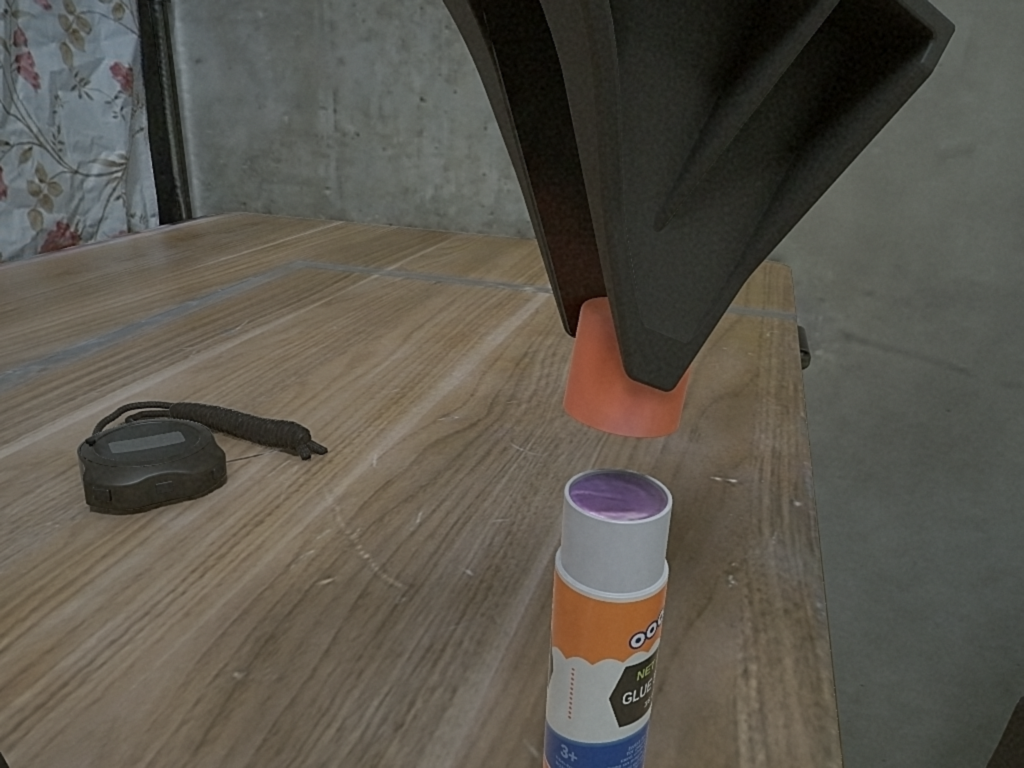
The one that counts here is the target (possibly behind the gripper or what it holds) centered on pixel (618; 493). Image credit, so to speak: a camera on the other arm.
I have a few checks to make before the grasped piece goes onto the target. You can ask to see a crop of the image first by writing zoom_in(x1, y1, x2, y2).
zoom_in(510, 340, 730, 560)
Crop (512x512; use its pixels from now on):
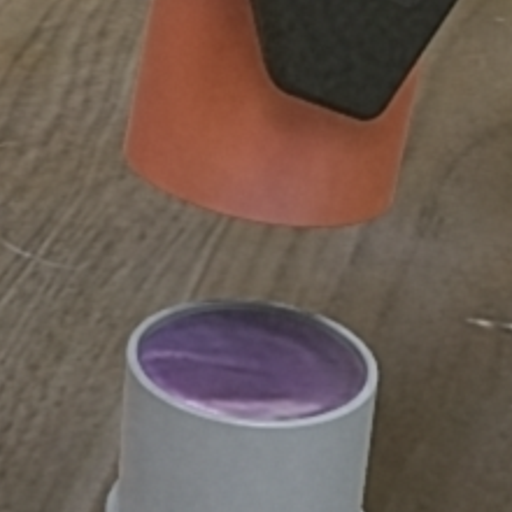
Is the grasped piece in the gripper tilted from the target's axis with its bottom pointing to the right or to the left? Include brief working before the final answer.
Bottom at x=257, y=171
10 mm back along its center line: x=275, y=77
If it were straight, that would be at x=265, y=78
The difference has a component of 9.9 px to the right
At about 10.31 px/mm, that's 9.9 / 10.31 = 1.0 mm
Its tail end leans asin(1.0 / 10) = 6° that way, so its bottom points to the left
Final answer: Left
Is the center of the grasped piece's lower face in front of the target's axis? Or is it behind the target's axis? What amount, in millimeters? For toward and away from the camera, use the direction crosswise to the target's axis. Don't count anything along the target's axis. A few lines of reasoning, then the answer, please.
Bottom at x=257, y=171, target at x=251, y=356
Gap along the axis ≈ 15.5 mm
Pushed straight on, it lands at x=244, y=307
Its miss has a component of 47.9 px away from the viewer
Scale that way ≈ 4.84 px/mm
Offset = 47.9 / 4.84 = 9.9 mm
Final answer: Behind, 9.9 mm
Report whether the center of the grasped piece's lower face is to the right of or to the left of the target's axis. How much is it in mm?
Left, 1.1 mm
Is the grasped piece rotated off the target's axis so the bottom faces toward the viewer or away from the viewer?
Toward
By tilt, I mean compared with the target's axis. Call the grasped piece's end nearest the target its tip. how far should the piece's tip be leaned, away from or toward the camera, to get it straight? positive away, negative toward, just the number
+3°
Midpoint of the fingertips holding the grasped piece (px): x=245, y=51
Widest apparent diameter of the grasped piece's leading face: 273 px
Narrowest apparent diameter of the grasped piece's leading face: 95 px
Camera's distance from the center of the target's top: 17.6 cm
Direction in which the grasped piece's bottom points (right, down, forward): [-0.13, 0.93, 0.34]
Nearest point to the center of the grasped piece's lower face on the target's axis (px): x=265, y=214
